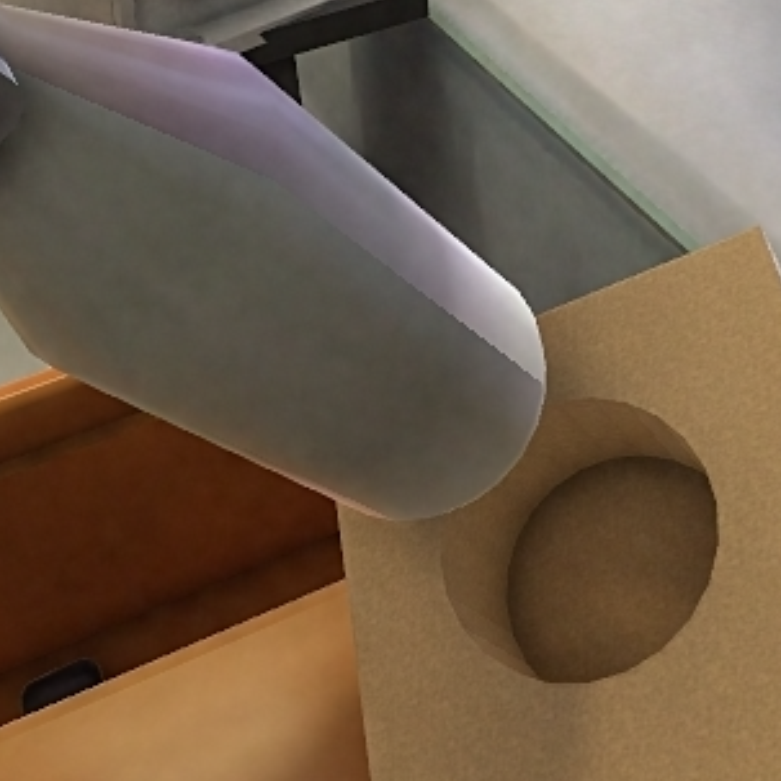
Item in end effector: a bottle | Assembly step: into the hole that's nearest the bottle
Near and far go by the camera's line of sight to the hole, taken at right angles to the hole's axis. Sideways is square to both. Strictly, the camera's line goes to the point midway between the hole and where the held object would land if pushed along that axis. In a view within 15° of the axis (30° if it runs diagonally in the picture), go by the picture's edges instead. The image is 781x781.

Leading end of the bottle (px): x=438, y=398
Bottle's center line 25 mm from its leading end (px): x=373, y=356
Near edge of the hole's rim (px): x=682, y=629
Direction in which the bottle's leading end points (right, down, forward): [0.55, 0.39, 0.74]
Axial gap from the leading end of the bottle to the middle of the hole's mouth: 20 mm
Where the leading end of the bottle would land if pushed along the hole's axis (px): x=477, y=432
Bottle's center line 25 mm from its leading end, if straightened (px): x=381, y=349
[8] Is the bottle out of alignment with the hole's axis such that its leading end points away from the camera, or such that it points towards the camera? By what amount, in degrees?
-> 1° towards
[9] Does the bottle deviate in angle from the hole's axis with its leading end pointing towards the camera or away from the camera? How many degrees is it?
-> 1° towards
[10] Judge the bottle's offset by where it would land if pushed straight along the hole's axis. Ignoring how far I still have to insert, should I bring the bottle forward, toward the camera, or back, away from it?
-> I should bring it forward.
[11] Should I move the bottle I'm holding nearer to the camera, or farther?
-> I should move it nearer.
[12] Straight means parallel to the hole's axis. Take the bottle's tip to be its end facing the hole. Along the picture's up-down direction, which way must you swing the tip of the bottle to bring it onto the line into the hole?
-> Downward
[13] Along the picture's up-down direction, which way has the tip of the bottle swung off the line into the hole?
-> Upward
